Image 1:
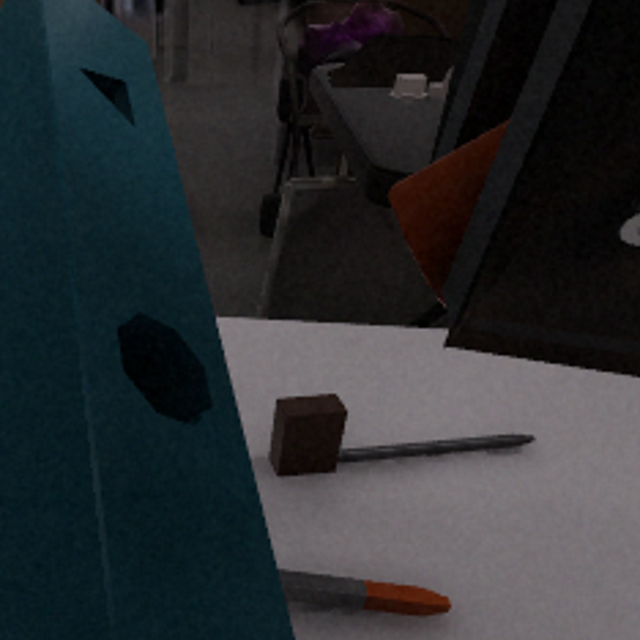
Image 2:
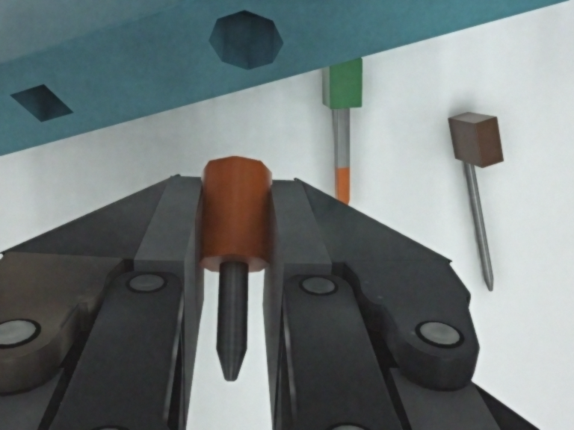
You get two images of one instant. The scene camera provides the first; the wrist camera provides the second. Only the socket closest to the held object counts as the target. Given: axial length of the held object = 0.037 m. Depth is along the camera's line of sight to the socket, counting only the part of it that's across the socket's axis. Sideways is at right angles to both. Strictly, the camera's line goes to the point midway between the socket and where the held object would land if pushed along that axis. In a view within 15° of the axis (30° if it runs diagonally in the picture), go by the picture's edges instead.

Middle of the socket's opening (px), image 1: [166, 368]
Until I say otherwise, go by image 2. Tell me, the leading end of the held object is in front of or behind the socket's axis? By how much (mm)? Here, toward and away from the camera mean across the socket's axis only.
Behind, 5.3 mm
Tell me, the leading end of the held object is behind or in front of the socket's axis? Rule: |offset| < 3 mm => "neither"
Behind
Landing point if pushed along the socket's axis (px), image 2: [245, 61]
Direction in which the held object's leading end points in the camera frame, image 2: [-0.01, -0.93, 0.36]
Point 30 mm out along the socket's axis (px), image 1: [395, 197]
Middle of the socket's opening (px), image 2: [246, 41]
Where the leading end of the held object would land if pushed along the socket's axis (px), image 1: [198, 396]
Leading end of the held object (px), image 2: [236, 171]
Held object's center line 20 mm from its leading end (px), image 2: [233, 276]
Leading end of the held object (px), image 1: [417, 248]
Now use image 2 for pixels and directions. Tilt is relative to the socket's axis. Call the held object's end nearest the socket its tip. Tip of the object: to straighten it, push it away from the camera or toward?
Away
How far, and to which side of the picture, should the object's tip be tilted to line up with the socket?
3° to the right
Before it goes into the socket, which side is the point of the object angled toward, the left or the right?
It's angled toward the left.
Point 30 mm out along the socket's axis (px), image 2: [236, 159]
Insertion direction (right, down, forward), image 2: [0.01, -0.86, 0.52]
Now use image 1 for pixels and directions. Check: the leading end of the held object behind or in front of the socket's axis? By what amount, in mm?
Behind, 2.1 mm
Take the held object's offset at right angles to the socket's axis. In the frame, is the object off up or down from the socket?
down
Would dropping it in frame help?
No
